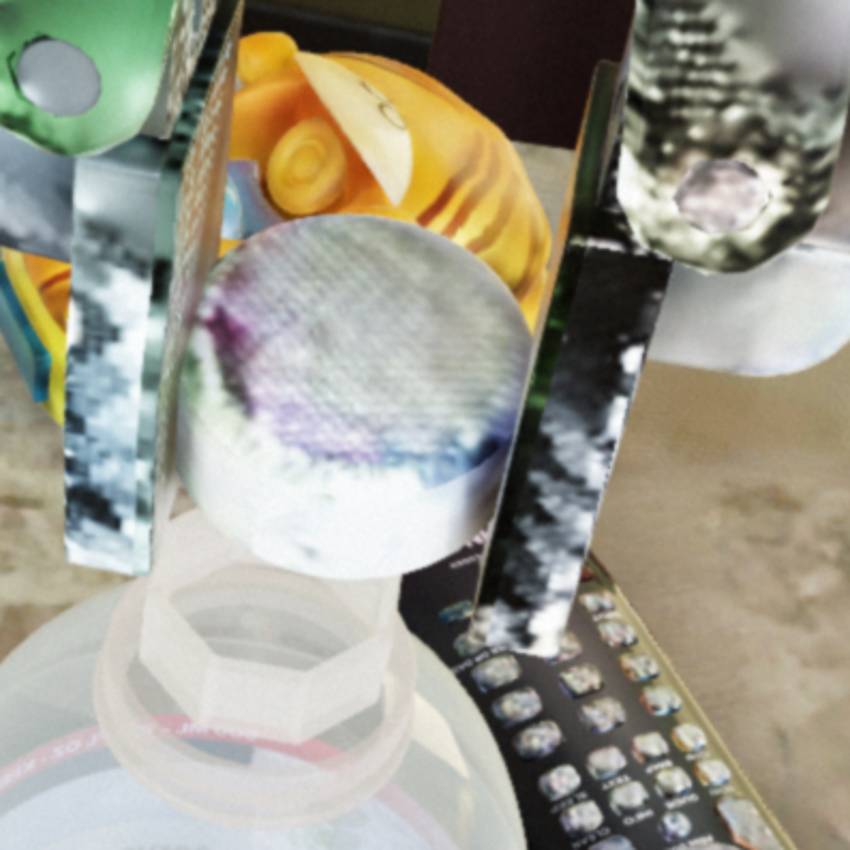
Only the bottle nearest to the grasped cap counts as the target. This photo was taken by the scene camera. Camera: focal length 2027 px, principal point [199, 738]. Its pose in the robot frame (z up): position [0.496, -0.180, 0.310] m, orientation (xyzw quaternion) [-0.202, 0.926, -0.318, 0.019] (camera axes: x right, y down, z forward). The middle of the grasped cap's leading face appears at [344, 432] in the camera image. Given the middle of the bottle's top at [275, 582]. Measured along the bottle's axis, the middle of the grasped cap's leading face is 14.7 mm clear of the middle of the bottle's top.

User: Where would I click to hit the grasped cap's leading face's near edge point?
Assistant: [316, 578]
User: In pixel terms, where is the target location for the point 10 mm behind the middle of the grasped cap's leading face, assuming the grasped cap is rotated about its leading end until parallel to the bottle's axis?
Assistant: [365, 333]
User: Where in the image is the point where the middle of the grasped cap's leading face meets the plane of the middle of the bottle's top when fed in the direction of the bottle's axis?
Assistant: [317, 560]
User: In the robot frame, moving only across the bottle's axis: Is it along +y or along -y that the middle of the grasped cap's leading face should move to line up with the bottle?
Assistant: +y
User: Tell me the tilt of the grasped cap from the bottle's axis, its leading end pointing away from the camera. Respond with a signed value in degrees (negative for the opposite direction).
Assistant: 10
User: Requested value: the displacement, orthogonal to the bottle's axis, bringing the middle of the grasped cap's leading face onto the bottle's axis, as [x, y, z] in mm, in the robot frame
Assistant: [2.2, 3.9, 0.0]
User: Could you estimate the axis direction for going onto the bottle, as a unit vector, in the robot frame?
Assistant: [0.00, 0.00, -1.00]
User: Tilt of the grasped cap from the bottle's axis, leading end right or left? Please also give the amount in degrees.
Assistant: 2 degrees right
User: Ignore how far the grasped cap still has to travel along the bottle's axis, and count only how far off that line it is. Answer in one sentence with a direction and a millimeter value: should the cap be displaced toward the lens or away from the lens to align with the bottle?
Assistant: It should be displaced 3 mm toward the lens.
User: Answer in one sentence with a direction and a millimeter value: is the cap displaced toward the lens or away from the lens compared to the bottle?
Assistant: It is displaced 3 mm away from the lens.
